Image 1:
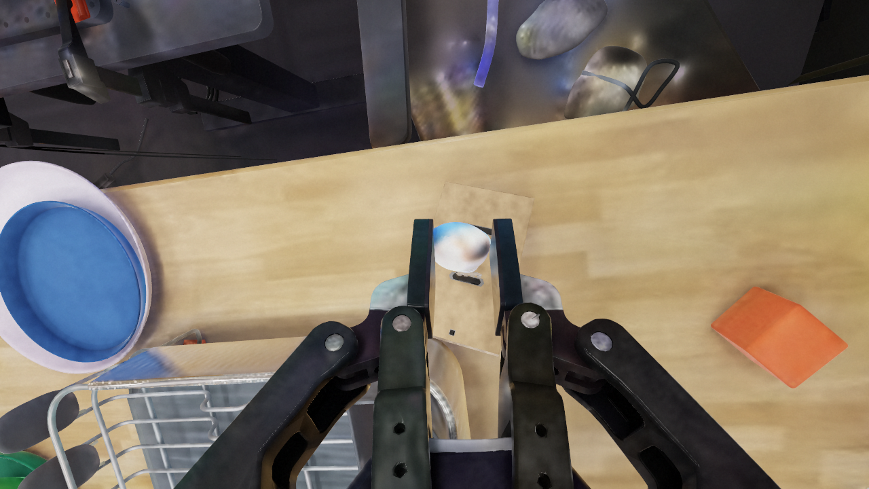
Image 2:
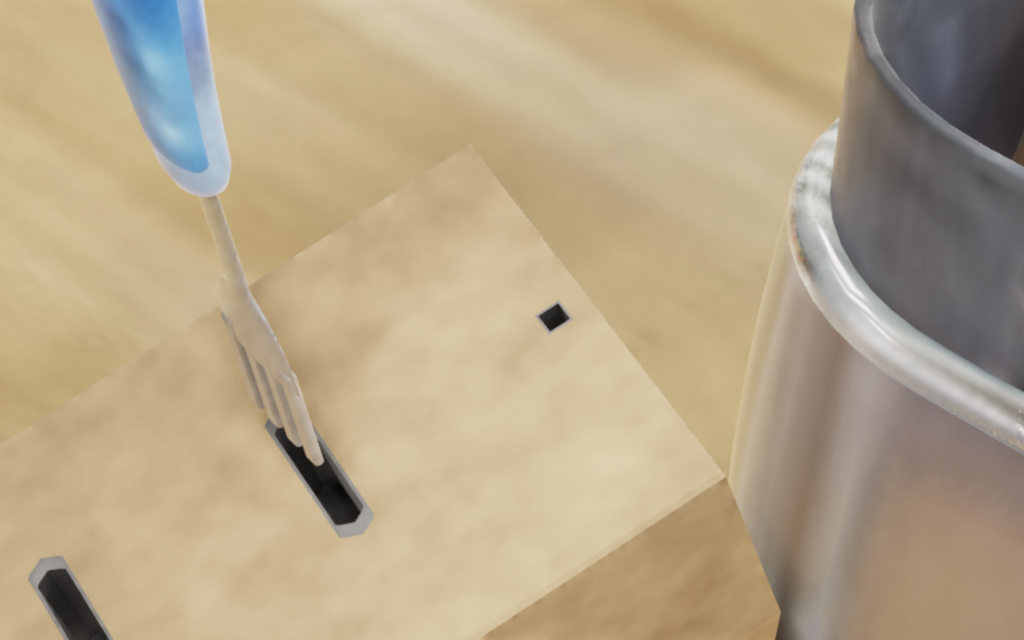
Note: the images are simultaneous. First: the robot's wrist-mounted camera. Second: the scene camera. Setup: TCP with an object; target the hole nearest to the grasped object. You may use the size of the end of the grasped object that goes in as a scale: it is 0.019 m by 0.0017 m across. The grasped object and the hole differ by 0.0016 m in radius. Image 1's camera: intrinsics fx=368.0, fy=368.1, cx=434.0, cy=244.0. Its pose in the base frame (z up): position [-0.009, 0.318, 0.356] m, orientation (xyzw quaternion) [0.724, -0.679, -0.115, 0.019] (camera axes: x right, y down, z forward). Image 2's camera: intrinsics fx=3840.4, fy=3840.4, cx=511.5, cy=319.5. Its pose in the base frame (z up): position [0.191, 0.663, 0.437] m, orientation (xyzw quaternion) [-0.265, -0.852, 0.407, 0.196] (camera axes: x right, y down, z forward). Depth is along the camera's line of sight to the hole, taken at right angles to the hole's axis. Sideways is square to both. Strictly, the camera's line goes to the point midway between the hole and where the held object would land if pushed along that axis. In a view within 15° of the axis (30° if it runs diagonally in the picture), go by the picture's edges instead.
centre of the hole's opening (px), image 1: (466, 279)
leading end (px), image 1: (469, 275)
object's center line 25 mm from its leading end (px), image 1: (468, 272)
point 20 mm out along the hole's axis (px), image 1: (464, 272)
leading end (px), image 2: (287, 431)
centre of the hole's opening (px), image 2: (318, 469)
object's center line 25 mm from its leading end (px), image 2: (249, 320)
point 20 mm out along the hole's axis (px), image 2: (277, 399)
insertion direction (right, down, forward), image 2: [0.25, 0.53, 0.81]
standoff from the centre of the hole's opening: 8.7 mm
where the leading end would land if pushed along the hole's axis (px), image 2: (305, 461)
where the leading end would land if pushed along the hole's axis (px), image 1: (470, 278)
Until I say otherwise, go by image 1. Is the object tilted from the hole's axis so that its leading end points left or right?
left
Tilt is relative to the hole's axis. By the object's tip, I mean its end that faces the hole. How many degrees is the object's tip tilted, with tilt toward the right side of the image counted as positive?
-1.6°
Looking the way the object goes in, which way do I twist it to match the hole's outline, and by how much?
Clockwise, 7.9°
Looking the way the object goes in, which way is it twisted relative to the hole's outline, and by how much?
Counterclockwise, 7.9°
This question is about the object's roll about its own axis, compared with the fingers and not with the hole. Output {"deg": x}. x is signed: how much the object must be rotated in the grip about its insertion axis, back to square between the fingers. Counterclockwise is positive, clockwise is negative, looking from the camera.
{"deg": 7.5}
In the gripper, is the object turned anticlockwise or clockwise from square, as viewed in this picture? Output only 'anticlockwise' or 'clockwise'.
clockwise
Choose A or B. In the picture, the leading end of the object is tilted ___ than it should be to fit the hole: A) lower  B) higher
B
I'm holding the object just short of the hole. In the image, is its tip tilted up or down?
Up
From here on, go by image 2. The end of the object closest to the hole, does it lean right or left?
It leans left.
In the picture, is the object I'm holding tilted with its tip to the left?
Yes
